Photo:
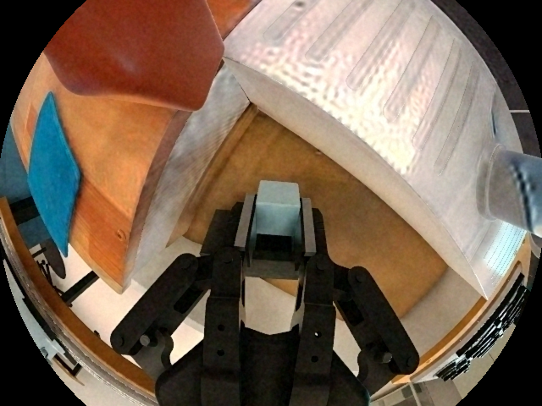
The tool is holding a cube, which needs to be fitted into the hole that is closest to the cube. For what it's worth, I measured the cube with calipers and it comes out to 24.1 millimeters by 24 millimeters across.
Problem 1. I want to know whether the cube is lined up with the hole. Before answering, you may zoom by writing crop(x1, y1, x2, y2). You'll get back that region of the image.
crop(250, 160, 350, 260)
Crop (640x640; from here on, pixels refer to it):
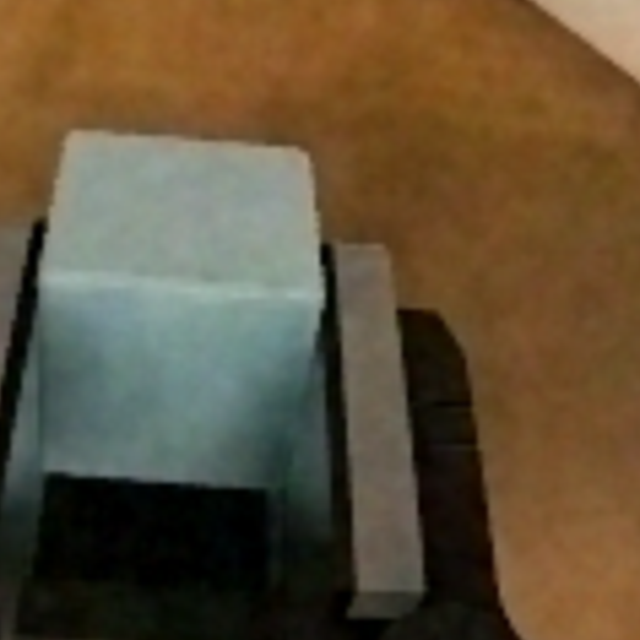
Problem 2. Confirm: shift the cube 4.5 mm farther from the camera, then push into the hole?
No. That move goes the wrong way. Tilt the cube's rear end 4 degrees closer to the camera, pivoting on its leading end. Move the cube 4.5 mm closer to the camera. Then guide it straight in.
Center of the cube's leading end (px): (166, 399)
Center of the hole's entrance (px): (154, 479)
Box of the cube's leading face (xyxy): [34, 314, 286, 496]
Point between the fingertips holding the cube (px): (173, 349)
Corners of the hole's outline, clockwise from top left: (44, 378), (279, 393), (281, 593), (12, 574)
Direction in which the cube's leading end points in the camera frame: [-0.06, 0.79, 0.61]
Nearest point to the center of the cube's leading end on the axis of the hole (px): (157, 433)
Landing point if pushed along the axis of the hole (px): (163, 446)
